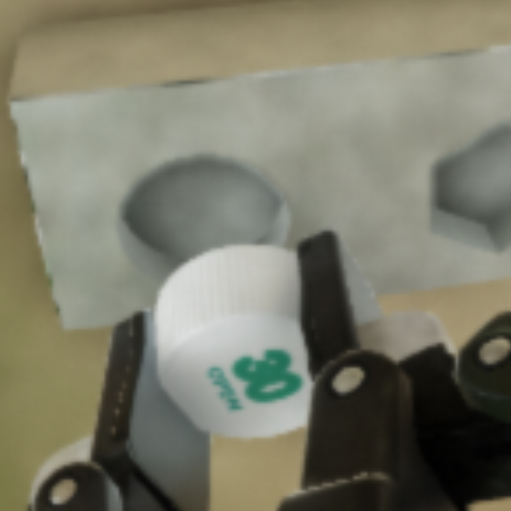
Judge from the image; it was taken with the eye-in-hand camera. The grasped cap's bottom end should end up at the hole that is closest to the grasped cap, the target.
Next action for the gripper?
Tilt the grasped cap's back end 2.1° to the near side, pivoting on its leading end. Move the grasped cap 6 mm left and 2 mm to the near side. Then slide it straight in.
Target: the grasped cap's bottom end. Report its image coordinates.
(246, 311)
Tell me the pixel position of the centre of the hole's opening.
(203, 226)
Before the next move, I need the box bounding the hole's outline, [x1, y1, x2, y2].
[116, 155, 288, 291]
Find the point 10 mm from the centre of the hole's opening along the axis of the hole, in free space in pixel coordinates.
(205, 261)
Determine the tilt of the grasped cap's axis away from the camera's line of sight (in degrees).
44.1
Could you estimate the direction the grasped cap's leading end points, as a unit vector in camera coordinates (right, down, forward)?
[-0.15, -0.45, 0.88]
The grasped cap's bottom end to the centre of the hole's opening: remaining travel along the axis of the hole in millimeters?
22 mm
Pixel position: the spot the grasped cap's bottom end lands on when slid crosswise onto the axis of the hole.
(209, 307)
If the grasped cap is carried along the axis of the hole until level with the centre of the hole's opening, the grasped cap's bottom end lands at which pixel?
(236, 230)
